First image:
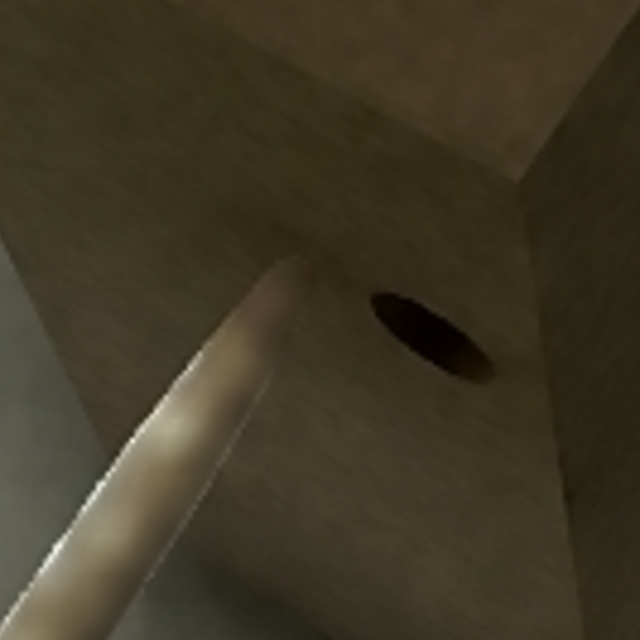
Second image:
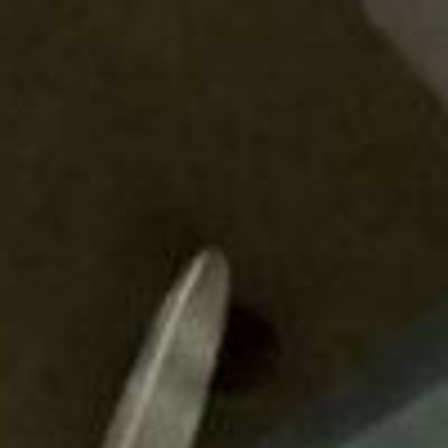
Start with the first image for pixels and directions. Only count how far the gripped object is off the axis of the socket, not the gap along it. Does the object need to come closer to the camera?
No.
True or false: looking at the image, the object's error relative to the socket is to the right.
False
